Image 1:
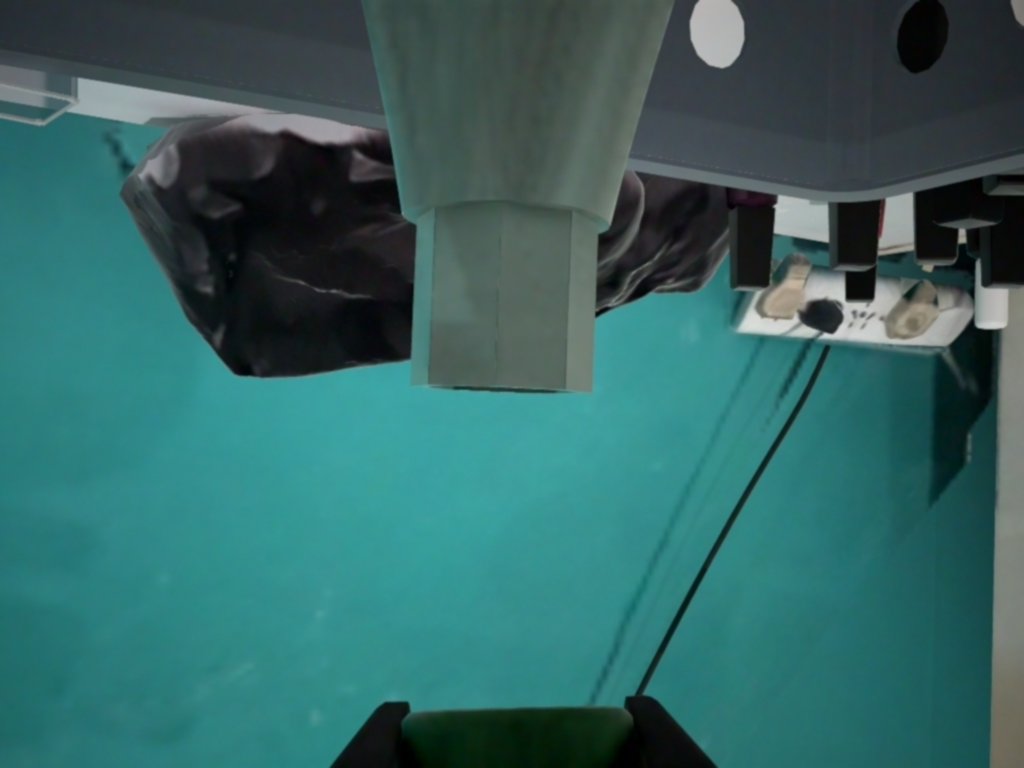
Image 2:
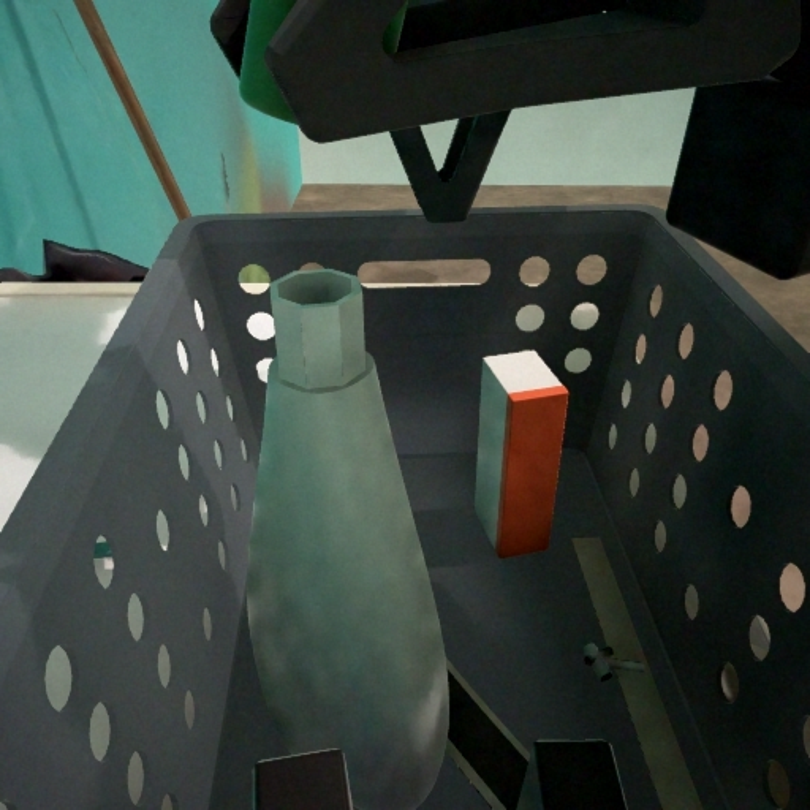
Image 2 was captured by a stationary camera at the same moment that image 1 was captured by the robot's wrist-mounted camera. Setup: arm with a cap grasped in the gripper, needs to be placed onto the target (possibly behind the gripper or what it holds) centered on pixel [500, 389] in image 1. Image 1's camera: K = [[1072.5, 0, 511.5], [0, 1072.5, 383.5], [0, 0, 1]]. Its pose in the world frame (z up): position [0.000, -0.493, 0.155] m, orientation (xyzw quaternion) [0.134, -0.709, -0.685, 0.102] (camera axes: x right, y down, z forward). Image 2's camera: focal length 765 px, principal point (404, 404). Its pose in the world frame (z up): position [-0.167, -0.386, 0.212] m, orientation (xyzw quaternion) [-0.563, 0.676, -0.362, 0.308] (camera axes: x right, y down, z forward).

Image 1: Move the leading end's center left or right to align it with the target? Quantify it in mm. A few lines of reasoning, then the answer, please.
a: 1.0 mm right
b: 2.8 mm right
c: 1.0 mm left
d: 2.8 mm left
Leading end at (516, 708), target at (500, 389)
Gap along the axis ≈ 31.2 mm
Pushed straight on, it lands at (528, 390)
Its miss has a component of 28.0 px right
Scale that way ≈ 10.07 px/mm
Offset = 28.0 / 10.07 = 2.8 mm
So: d
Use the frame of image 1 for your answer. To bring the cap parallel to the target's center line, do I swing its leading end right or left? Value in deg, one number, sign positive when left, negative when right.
-3
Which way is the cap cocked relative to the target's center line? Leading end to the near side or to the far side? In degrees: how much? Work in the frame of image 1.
far side, 15°
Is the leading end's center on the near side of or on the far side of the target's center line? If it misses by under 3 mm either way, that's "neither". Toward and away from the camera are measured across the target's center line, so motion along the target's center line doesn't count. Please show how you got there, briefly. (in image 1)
Image 1: leading end at (516, 708), target at (500, 389)
Image 2: leading end at (308, 116), target at (315, 287)
Let g be the gap along the axis, d the offset away from image 1's camera, and s the offset to the right in image 1
s ≈ 2.8 mm
In image 1 it looks 31.2 mm out along the axis: 1.0 g + 0.03 d = 31.2
In image 2 it looks 1.1 mm across the axis (right is positive): -0.93 d + 0.38 s = 1.1
Solving: g = 31.2 mm, d = 0.0 mm
So: neither
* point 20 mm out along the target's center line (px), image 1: (492, 592)
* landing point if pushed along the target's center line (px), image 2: (321, 293)
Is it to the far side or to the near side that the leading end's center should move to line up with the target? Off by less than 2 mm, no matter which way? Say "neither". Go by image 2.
far side
